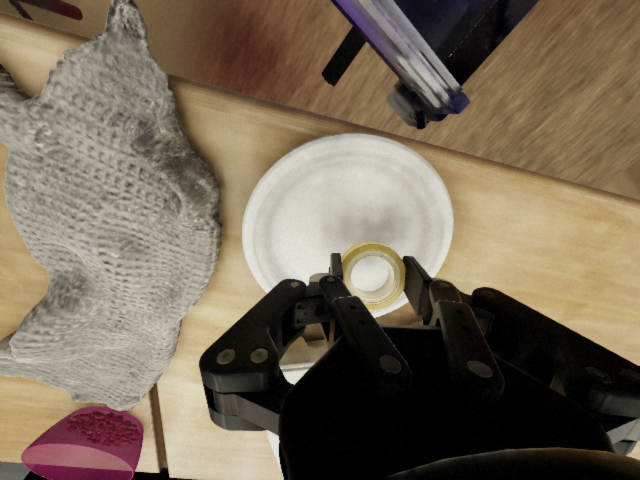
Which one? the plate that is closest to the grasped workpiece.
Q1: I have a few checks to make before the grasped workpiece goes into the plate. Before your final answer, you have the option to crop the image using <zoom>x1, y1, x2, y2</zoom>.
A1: <zoom>190, 100, 540, 450</zoom>
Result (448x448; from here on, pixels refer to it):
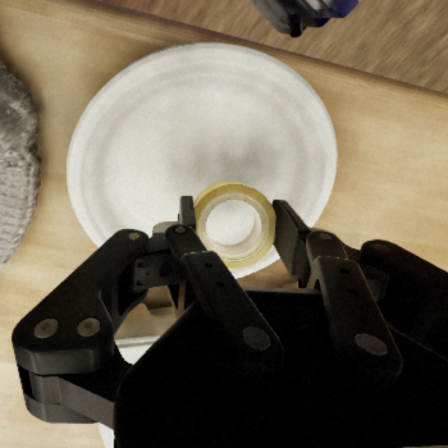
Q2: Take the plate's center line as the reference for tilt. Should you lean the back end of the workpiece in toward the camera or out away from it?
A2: away
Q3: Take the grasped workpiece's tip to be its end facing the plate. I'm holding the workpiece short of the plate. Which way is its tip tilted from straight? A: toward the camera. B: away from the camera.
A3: B
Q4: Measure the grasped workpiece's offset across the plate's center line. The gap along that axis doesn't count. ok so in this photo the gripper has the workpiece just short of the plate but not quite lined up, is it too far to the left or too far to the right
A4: too far to the right
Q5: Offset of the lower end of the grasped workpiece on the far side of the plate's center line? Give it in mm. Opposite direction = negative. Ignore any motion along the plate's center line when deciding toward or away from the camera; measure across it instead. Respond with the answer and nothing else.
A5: 17.1
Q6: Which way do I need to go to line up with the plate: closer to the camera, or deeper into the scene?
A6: Closer to the camera.
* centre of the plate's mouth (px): (202, 191)
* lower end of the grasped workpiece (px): (228, 220)
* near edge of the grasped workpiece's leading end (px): (216, 182)
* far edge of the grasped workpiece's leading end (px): (240, 256)
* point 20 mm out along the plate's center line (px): (207, 210)
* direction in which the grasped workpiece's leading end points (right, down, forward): [0.02, -0.12, 0.99]
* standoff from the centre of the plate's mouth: 10.1 mm
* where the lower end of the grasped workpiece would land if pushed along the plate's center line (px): (225, 210)
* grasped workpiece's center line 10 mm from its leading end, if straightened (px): (232, 231)
